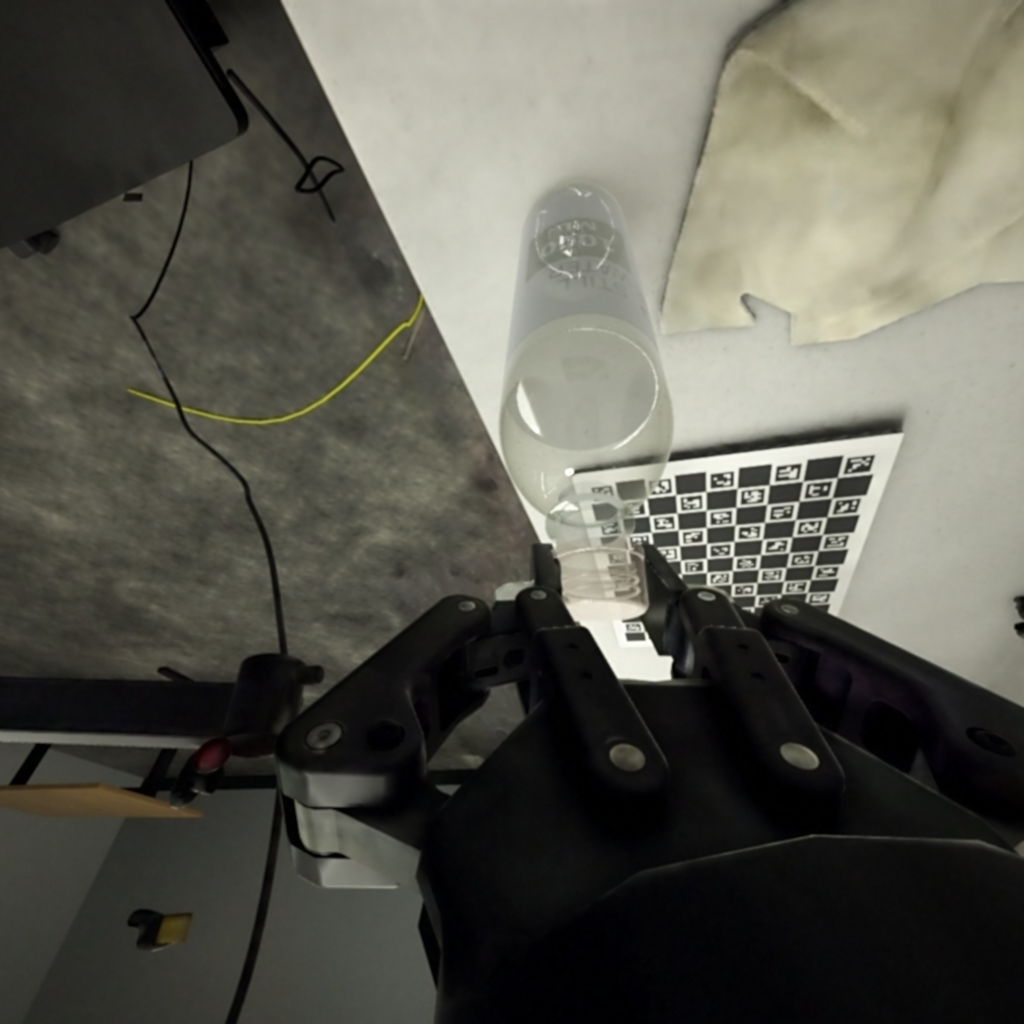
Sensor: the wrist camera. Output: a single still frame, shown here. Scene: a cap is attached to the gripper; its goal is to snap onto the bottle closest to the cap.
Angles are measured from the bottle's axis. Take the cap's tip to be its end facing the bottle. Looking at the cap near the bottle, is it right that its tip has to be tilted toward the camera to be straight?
No

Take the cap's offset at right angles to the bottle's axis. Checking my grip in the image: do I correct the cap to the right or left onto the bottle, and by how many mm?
Left, 2 mm

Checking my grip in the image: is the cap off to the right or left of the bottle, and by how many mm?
Right, 2 mm
